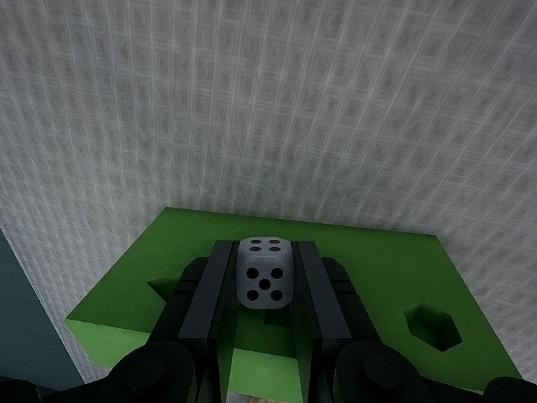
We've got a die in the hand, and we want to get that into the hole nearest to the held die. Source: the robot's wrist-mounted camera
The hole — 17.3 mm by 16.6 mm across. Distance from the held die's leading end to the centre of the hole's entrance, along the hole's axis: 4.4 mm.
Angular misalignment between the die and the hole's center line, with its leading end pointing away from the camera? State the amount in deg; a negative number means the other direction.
-19.8
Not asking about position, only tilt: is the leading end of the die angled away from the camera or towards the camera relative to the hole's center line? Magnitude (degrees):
19.8° towards
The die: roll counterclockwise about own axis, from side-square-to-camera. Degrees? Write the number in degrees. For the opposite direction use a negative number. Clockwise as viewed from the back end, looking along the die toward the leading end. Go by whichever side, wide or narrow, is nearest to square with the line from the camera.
-0.3
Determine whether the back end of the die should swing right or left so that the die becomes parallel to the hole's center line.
right
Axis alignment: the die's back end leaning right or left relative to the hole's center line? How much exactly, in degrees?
1.7° left
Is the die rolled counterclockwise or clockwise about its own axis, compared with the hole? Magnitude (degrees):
9.1° counterclockwise
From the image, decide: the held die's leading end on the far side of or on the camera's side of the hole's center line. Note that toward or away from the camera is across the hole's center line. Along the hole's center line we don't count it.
camera's side
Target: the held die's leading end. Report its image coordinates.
(264, 294)
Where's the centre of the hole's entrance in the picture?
(291, 303)
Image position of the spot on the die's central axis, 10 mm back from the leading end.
(265, 265)
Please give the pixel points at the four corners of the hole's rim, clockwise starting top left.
(268, 280), (317, 286), (318, 332), (260, 323)
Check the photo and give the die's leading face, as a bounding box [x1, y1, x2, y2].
[237, 281, 292, 310]
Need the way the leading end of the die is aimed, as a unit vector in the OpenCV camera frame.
[-0.01, 0.98, 0.22]
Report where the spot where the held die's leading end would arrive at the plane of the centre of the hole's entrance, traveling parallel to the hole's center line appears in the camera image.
(264, 303)
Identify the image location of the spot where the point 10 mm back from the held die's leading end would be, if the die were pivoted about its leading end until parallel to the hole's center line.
(265, 272)
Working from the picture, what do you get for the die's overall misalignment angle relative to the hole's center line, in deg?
19.8
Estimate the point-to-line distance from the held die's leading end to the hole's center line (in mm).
8.5
